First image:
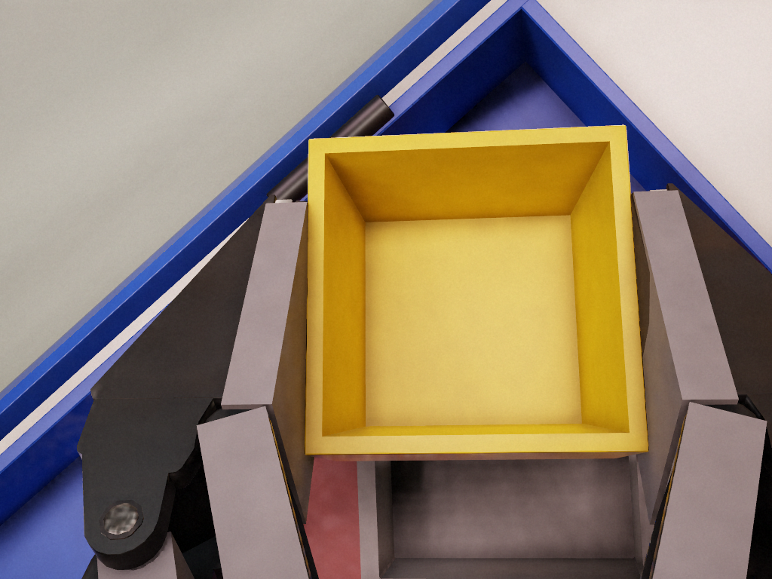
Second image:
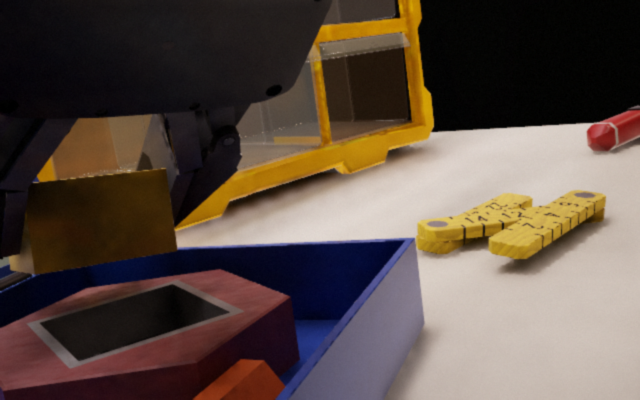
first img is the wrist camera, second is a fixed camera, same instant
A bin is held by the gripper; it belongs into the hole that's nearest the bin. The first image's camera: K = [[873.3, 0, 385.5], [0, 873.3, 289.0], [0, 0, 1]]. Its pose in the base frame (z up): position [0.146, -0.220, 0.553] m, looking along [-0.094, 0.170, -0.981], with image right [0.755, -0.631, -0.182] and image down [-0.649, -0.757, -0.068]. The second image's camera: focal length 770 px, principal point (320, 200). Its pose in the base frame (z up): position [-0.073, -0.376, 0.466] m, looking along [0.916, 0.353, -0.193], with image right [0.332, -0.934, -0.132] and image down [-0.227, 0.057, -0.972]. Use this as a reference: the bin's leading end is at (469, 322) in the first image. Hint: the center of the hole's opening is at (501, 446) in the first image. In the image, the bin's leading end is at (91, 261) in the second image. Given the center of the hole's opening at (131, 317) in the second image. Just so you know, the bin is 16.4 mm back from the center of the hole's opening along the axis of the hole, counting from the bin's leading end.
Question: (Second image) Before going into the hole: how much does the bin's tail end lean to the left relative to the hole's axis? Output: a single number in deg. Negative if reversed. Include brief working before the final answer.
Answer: Leading end at (91, 261)
20 mm back along its center line: (83, 203)
If it were straight, that would be at (80, 204)
The difference has a component of 3.0 px to the right
At about 3.06 px/mm, that's 3.0 / 3.06 = 1.0 mm
Its tail end leans asin(1.0 / 20) = 3° that way, so its leading end points to the left
Answer: -3

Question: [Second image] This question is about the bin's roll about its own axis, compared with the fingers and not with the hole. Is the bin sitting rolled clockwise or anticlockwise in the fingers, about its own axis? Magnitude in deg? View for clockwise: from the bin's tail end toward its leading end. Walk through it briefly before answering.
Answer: Across its leading end, its midline runs from (21, 272) to (155, 250)
Square in the fingers, that would run from (21, 272) to (155, 250)
So it's rolled about 0°
Answer: 0 degrees

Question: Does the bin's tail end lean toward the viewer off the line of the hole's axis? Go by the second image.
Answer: No

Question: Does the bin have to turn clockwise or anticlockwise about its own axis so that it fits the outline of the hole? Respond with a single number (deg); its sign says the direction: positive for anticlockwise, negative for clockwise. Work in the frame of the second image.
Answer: 1

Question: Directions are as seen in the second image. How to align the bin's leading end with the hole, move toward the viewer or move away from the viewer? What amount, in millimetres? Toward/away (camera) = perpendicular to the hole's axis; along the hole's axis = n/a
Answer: 21.1 mm toward
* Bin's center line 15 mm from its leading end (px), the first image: (469, 304)
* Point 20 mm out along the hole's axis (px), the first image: (495, 459)
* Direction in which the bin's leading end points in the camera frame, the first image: [0.10, 0.22, 0.97]
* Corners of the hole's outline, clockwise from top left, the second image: (39, 322), (172, 284), (230, 312), (78, 361)
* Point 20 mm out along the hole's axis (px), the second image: (120, 259)
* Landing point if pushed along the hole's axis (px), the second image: (100, 306)
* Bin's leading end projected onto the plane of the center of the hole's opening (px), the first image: (477, 325)

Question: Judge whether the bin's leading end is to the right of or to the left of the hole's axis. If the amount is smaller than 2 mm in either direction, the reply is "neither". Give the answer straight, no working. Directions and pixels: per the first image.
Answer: Left

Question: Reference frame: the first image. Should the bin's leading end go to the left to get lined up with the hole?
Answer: No
